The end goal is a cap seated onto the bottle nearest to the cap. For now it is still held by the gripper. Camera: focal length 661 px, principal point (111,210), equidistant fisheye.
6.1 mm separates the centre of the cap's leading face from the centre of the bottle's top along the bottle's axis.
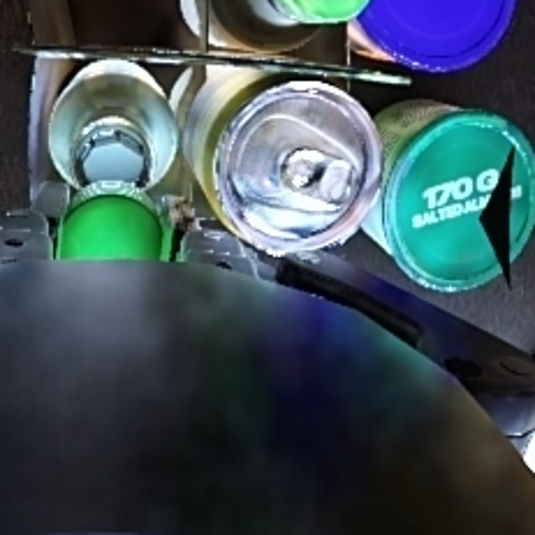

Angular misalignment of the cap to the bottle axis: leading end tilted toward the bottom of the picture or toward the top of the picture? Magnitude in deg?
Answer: 3° down
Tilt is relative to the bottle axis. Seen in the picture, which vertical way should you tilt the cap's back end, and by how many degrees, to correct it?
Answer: Down, 3°
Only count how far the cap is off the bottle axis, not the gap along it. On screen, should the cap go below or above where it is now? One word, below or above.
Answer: above
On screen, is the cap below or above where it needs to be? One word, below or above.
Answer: below
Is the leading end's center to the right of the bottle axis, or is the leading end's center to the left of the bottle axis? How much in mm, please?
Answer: 0.5 mm left
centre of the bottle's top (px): (112,175)
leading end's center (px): (110,228)
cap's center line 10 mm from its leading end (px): (110,238)
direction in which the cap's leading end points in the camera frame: [0.00, -0.21, 0.98]
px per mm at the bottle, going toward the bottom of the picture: 3.7
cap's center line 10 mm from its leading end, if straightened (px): (110,240)
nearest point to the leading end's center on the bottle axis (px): (112,180)
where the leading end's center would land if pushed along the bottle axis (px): (111,221)
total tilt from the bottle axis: 3°
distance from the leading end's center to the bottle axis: 12.8 mm
